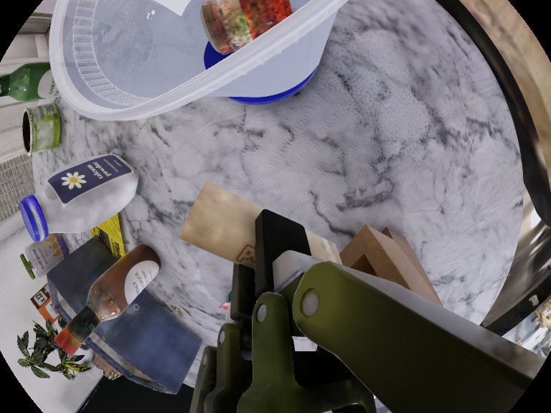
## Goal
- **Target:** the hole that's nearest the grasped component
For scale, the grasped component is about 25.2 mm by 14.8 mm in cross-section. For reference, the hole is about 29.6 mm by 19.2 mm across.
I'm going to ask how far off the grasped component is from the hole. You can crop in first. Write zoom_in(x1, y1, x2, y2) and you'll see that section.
zoom_in(90, 100, 390, 400)
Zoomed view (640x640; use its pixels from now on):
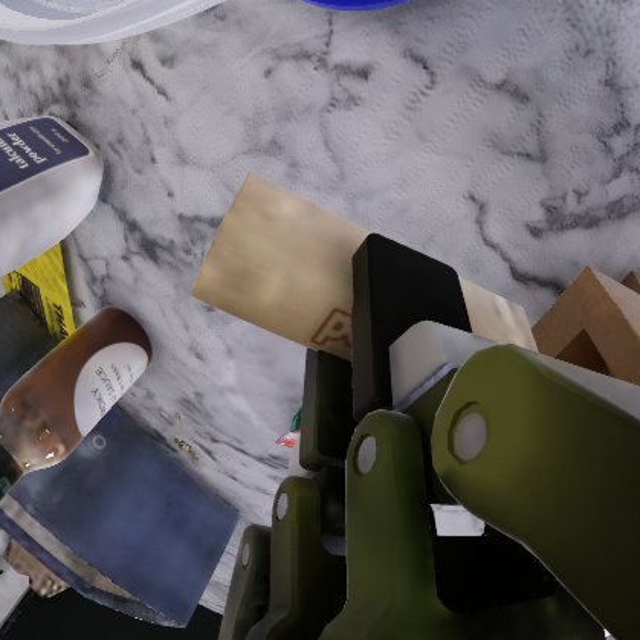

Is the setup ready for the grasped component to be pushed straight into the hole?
Not yet. Swing the grasped component's back end 4° down in the image and 3° toward the camera, pivoting on its leading end. Roll it 4° counterclockwise, as seen from its back end. Move the grasped component 6 mm away from the camera. Then guide it straight in.

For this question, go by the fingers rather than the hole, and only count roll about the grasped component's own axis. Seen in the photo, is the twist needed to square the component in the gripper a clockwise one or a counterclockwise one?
It's a clockwise twist.

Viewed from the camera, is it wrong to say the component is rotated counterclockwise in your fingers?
No

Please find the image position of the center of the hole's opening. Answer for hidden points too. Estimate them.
(582, 381)

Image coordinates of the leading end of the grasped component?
(516, 360)

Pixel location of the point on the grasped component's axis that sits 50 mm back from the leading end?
(331, 281)

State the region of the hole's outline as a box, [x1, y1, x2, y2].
[545, 327, 626, 439]

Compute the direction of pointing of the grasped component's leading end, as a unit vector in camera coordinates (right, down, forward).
[0.84, 0.43, 0.31]

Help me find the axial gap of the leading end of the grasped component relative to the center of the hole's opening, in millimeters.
35 mm

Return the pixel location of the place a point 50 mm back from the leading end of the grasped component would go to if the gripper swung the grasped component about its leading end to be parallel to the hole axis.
(328, 297)

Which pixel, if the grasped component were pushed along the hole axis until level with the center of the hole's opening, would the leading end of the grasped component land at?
(598, 384)

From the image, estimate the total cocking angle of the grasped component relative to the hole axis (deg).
4°
